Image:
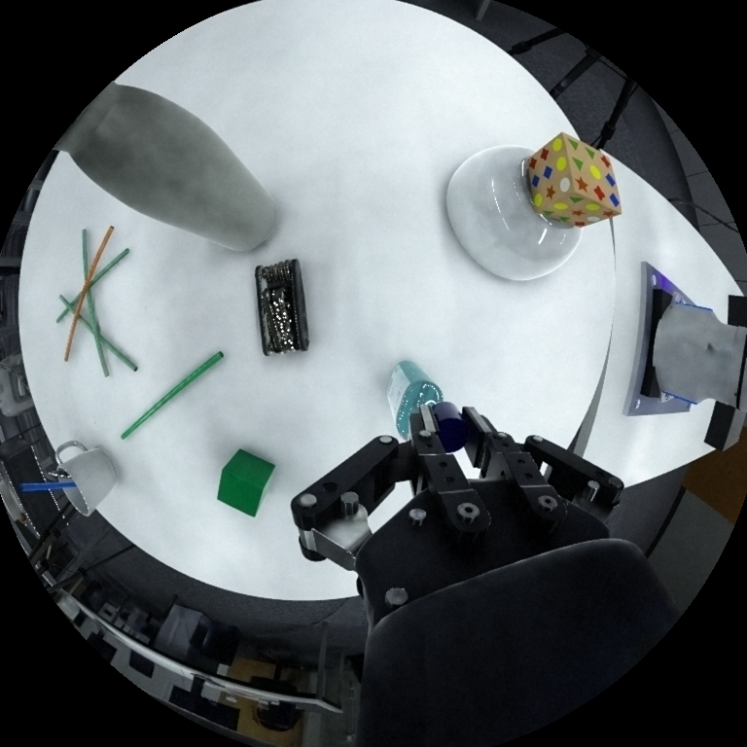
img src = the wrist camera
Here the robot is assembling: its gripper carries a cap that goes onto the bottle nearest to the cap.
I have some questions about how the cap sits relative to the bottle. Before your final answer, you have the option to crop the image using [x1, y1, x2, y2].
[380, 370, 480, 470]
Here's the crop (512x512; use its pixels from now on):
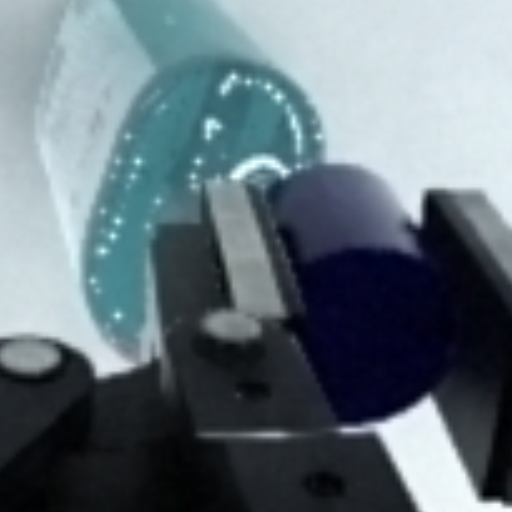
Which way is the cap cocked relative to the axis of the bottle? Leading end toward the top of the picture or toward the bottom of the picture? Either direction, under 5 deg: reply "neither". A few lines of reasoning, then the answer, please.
Leading end at [325, 241]
20 mm back along its center line: [351, 314]
If it were straight, that would be at [372, 305]
The difference has a component of 8.0 px toward the bottom of the picture
At about 7.95 px/mm, that's 8.0 / 7.95 = 1.0 mm
Its tail end leans asin(1.0 / 20) = 3° that way, so its leading end points toward the top of the picture
=> neither
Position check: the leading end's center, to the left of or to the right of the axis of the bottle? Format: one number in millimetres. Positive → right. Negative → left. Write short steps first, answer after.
Leading end at [325, 241], bottle at [209, 231]
Gap along the axis ≈ 20.3 mm
Pushed straight on, it lands at [286, 188]
Its miss has a component of 74.8 px right
Scale that way ≈ 6.93 px/mm
Offset = 74.8 / 6.93 = 10.8 mm
=> 10.8
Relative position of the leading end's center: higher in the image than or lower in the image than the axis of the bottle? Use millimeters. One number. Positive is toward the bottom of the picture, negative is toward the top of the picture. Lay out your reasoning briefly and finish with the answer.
Leading end at [325, 241], bottle at [209, 231]
Gap along the axis ≈ 20.3 mm
Pushed straight on, it lands at [286, 188]
Its miss has a component of 40.9 px toward the top of the picture
Scale that way ≈ 6.64 px/mm
Offset = 40.9 / 6.64 = 6.2 mm
=> -6.2
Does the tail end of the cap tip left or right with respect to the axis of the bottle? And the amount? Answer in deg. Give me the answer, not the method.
7 deg left
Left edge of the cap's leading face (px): [239, 240]
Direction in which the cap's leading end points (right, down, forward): [0.09, -0.27, 0.96]
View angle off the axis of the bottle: 25 deg
